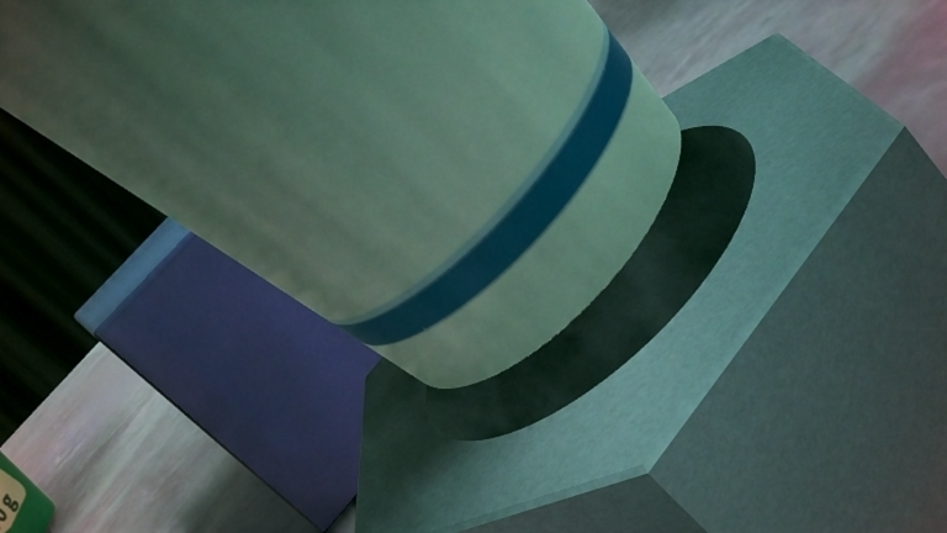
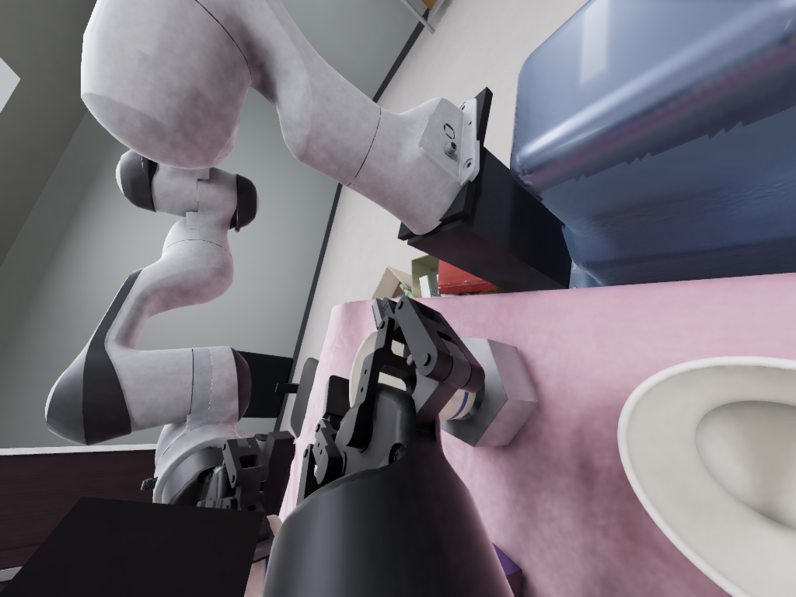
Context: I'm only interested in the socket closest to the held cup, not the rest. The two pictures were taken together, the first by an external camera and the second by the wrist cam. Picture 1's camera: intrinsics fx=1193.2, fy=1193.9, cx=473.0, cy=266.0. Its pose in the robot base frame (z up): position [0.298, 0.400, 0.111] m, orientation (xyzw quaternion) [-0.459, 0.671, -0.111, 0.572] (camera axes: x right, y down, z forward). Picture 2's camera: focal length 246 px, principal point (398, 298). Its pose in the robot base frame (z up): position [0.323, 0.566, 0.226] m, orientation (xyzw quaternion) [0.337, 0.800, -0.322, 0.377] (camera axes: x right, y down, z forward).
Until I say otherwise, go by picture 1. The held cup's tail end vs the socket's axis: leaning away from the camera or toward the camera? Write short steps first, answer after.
If it were straight, the held cup would be seen about 70° from end-on
It's seen about 67° from end-on
Its tail end leans 70 - 67 = 3° toward the camera, so its leading end points away from the camera
Final answer: toward

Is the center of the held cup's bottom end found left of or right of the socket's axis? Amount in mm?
left, 0.9 mm

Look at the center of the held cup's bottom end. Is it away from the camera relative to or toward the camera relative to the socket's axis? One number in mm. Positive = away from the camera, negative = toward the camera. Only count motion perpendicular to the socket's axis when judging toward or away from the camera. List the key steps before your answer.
Picture 1: leading end at (538, 241), socket at (579, 274)
Picture 2: leading end at (451, 387), socket at (457, 383)
Let g be the gap along the axis, d the offset away from picture 1's camera, and s the offset to the right in picture 1
s ≈ -0.9 mm
In picture 1 it looks 7.4 mm out along the axis: 0.92 g + 0.38 d = 7.4
In picture 2 it looks 3.4 mm across the axis (down is positive): 0.89 d - 0.46 s = 3.4
Solving: g = 6.7 mm, d = 3.4 mm
Final answer: 3.4

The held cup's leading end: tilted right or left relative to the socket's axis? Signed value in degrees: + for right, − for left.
3

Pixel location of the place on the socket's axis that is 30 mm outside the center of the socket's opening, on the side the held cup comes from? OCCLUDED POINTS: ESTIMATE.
(436, 123)

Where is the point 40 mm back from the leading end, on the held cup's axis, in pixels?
(330, 48)

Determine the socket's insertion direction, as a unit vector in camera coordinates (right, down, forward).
[0.67, 0.67, 0.32]

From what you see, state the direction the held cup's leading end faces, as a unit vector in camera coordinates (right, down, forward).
[0.70, 0.62, 0.36]

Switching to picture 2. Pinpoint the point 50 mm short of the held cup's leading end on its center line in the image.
(410, 381)

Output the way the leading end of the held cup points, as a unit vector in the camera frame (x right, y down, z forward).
[0.78, 0.29, 0.56]

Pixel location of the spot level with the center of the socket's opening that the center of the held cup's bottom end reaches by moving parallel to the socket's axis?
(456, 387)

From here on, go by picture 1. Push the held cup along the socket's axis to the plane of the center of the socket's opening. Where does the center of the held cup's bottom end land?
(568, 272)

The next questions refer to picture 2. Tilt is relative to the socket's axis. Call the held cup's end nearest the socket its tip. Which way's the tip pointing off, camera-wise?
Away from the camera.
